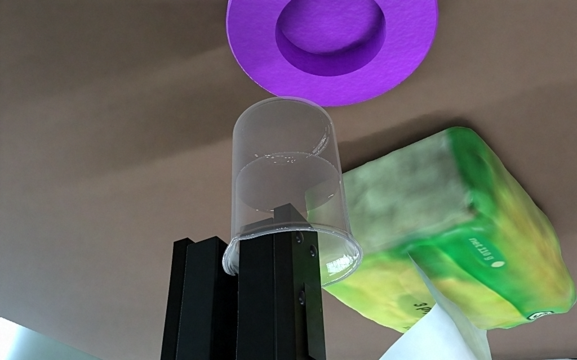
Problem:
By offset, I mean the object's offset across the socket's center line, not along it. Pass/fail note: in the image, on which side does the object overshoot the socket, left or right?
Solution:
Left
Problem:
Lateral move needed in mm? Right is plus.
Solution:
15 mm
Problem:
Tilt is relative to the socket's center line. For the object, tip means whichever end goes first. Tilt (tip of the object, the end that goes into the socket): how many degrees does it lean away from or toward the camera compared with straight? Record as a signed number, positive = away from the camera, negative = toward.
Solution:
1.7°
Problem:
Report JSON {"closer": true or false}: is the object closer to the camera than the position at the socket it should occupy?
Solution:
{"closer": false}
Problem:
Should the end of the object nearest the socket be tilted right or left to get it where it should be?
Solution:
right
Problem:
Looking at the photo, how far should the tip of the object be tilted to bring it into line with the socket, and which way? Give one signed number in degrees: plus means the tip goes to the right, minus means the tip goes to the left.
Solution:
5.1°
